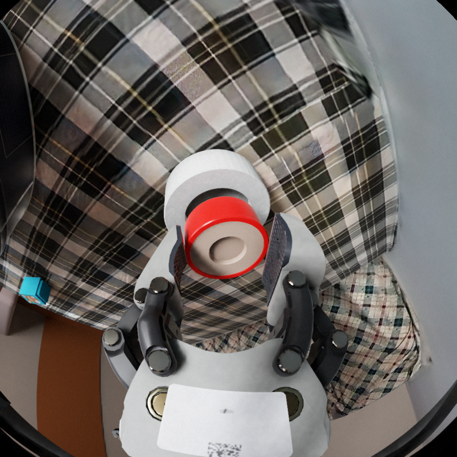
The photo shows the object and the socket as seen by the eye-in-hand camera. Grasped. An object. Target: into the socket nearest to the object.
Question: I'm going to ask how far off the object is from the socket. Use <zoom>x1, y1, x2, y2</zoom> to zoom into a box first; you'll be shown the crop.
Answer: <zoom>130, 140, 270, 280</zoom>
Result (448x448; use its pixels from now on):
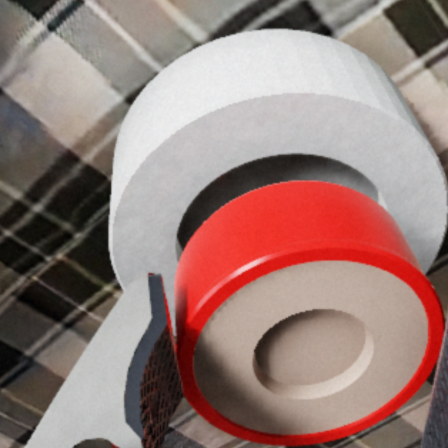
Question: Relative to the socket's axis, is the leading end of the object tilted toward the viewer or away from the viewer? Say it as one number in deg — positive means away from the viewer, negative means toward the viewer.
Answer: 7
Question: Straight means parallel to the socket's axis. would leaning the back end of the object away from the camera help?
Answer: yes
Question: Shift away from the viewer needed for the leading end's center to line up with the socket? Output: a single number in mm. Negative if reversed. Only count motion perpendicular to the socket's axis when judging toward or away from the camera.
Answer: 5.9
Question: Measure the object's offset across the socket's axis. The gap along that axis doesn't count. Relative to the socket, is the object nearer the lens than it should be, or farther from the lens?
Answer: Nearer
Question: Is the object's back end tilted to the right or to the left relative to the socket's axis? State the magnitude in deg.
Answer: Right, 1 deg
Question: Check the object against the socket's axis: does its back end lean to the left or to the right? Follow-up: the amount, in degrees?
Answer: Right, 1 deg
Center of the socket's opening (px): (284, 243)
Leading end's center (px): (293, 281)
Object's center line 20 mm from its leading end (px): (310, 343)
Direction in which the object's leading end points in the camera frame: [-0.19, -0.61, 0.77]
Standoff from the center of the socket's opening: 18.8 mm
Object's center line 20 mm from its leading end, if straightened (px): (309, 352)
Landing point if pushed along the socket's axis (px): (280, 226)
